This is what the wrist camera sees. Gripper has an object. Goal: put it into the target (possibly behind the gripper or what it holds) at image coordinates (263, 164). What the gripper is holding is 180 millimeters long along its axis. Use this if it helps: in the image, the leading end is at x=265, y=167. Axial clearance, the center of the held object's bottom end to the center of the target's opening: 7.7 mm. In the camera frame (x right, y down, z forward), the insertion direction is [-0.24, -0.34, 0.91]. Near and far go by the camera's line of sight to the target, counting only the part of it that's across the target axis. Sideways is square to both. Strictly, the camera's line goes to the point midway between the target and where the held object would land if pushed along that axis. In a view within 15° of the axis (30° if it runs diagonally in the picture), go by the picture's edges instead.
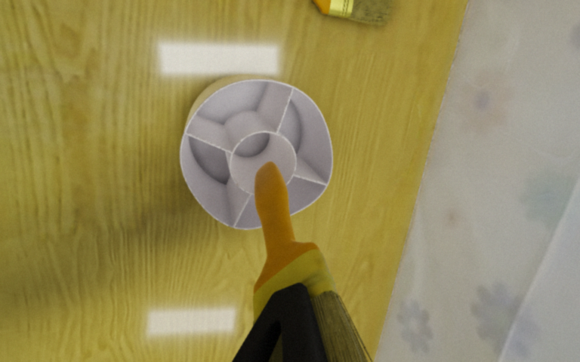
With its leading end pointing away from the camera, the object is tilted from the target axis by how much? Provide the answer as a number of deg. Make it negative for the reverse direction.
-3.3
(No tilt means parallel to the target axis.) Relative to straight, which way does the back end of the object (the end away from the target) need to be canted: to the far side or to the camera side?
Camera side
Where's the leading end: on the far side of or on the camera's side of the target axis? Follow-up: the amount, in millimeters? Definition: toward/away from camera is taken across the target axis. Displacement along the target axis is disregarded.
0 mm
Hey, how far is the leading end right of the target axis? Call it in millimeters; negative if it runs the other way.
0
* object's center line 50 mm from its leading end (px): x=271, y=200
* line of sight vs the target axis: 19.4°
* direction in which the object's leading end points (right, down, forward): [-0.15, -0.44, 0.89]
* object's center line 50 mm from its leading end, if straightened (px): x=279, y=192
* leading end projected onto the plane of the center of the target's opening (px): x=263, y=164
